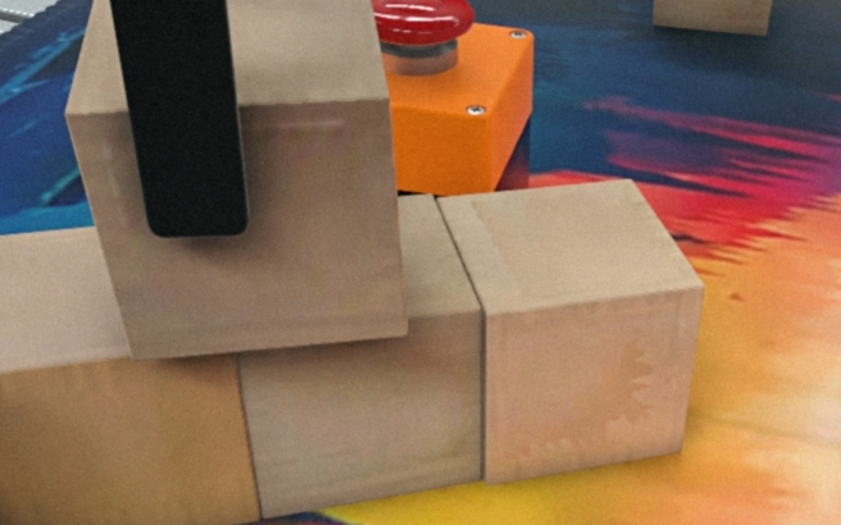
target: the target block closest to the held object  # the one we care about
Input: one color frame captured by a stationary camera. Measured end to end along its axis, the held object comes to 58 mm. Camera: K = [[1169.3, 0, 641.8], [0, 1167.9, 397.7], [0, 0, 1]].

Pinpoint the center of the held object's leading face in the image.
[272, 275]
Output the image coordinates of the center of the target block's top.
[342, 258]
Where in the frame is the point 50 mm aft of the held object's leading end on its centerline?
[239, 78]
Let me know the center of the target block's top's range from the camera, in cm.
31.1 cm
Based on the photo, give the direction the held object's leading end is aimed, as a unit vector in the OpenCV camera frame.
[-0.07, 0.76, 0.64]
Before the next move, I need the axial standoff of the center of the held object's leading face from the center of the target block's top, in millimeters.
6.8 mm
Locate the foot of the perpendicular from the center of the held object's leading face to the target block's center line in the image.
[340, 236]
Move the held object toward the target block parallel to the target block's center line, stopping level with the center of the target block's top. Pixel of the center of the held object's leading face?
[275, 299]
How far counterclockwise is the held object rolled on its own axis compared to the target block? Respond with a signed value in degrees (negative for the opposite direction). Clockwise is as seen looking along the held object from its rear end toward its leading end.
-6
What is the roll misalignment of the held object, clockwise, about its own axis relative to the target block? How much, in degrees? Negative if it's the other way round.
+6
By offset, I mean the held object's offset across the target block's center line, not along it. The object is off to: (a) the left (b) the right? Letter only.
a
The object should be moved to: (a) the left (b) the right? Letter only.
b
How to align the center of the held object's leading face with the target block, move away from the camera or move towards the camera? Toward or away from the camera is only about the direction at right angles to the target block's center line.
away
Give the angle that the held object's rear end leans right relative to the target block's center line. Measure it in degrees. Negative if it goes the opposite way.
-1
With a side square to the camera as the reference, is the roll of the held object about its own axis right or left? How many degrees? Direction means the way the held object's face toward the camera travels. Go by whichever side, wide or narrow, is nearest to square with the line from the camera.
left, 4 degrees
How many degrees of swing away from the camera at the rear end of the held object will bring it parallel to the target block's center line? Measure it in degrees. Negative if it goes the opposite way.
+1
